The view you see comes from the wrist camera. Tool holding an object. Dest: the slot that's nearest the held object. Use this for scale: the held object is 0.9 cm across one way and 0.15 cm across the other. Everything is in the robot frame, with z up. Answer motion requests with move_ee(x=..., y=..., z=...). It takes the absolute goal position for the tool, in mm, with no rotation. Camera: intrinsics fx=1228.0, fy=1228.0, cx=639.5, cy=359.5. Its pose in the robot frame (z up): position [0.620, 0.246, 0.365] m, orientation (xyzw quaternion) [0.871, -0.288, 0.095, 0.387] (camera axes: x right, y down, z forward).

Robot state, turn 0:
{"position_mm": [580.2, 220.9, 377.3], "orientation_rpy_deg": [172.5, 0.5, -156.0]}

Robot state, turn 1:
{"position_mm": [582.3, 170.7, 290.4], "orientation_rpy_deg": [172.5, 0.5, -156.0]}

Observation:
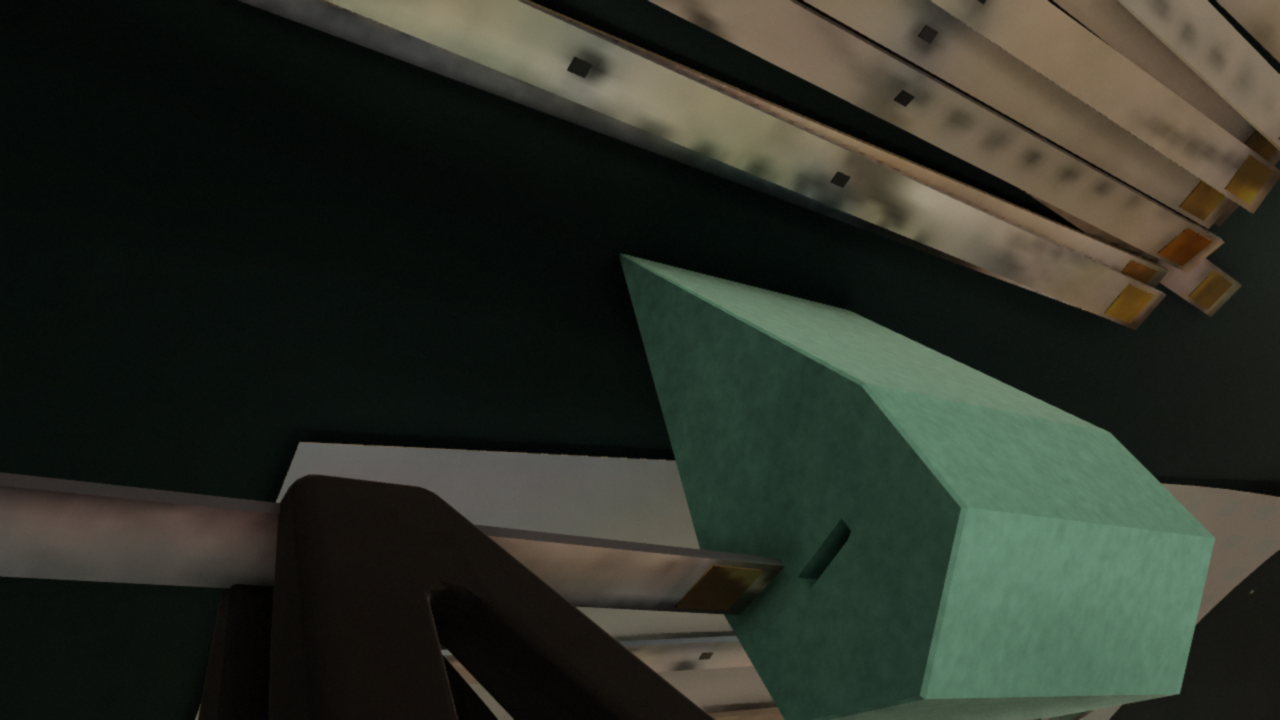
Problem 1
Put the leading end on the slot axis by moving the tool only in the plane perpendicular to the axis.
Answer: move_ee(x=590.1, y=175.6, z=294.0)

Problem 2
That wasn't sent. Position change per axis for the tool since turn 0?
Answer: [2.1, -50.2, -86.9]

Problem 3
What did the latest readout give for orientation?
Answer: [172.5, 0.5, -156.0]
